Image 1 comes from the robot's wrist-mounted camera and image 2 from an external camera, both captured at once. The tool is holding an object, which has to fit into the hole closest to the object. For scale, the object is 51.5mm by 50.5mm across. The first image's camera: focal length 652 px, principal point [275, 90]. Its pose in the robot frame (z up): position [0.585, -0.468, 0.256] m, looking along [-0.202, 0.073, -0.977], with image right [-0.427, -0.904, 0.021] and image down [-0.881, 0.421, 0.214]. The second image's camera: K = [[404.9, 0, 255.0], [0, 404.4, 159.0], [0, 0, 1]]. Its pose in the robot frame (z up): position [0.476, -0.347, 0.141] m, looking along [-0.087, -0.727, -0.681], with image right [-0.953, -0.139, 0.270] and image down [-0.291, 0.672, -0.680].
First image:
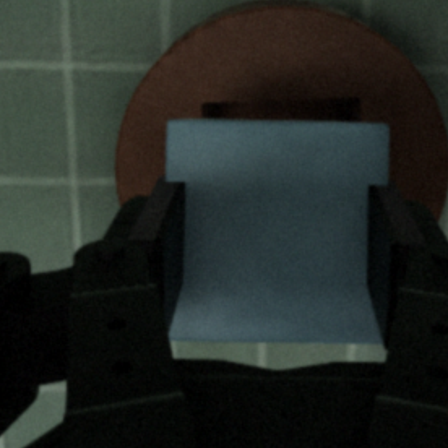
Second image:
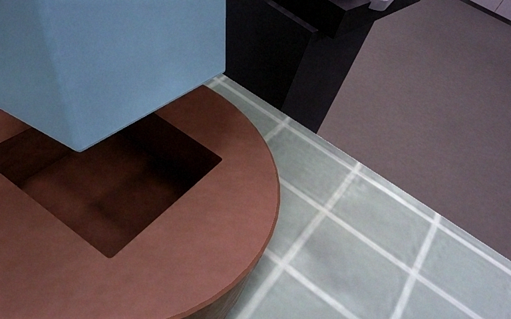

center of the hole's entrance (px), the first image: [283, 174]
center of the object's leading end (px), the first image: [274, 202]
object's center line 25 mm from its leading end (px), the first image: [275, 214]
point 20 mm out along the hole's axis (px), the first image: [285, 195]
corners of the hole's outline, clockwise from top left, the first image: [201, 102], [361, 97], [361, 242], [209, 248]
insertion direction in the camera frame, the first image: [-0.02, -0.21, 0.98]
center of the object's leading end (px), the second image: [98, 78]
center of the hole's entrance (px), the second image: [112, 157]
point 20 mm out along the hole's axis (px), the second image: [114, 112]
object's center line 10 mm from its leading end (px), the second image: [91, 43]
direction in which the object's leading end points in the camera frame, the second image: [-0.05, 0.79, 0.61]
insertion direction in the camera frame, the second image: [-0.27, 0.68, 0.68]
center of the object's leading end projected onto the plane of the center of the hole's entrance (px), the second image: [98, 158]
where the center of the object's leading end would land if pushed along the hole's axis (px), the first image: [272, 167]

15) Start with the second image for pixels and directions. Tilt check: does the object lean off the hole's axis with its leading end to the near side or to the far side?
near side

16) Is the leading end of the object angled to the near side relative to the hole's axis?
yes

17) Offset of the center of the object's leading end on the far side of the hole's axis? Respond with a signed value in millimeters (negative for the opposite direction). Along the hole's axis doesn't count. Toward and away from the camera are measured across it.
-0.6

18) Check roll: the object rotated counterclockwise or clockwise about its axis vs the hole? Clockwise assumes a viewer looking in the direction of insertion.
clockwise

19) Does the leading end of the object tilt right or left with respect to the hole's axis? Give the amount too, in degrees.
10.5° right

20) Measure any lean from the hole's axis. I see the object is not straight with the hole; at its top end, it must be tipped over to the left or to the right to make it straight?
It must be tipped to the right.

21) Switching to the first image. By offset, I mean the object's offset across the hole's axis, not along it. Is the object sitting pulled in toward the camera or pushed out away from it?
Pulled in toward the camera, 2.9 mm.

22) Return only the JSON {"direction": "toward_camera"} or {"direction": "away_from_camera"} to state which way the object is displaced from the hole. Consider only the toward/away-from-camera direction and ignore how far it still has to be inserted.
{"direction": "toward_camera"}
